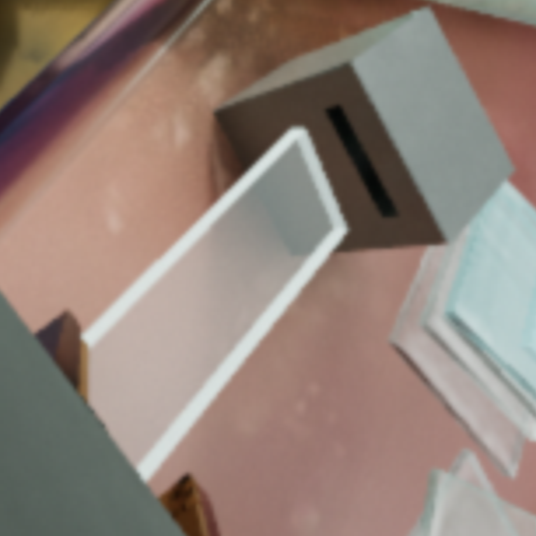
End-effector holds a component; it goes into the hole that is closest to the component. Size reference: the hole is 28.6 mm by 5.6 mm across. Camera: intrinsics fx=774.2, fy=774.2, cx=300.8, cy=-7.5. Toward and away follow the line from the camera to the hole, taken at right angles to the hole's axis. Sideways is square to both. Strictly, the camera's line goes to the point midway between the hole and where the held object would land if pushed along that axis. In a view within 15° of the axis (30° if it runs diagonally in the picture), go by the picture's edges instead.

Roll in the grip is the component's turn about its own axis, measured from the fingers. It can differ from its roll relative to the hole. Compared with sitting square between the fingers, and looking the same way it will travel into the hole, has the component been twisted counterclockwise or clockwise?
clockwise
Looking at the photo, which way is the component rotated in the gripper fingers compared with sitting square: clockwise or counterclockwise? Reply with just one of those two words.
clockwise
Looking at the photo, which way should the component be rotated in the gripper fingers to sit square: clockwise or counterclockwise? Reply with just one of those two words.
counterclockwise
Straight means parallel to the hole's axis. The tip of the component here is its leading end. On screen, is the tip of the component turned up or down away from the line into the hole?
up
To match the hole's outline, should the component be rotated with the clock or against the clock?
against
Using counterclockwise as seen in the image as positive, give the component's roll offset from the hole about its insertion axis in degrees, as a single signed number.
-16
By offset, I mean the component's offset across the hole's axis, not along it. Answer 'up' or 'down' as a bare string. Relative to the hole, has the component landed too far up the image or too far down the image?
up
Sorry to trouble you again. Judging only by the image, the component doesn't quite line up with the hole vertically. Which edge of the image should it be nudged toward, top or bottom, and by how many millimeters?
Bottom, 3 mm
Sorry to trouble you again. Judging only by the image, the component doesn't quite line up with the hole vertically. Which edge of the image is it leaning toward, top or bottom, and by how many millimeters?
Top, 3 mm
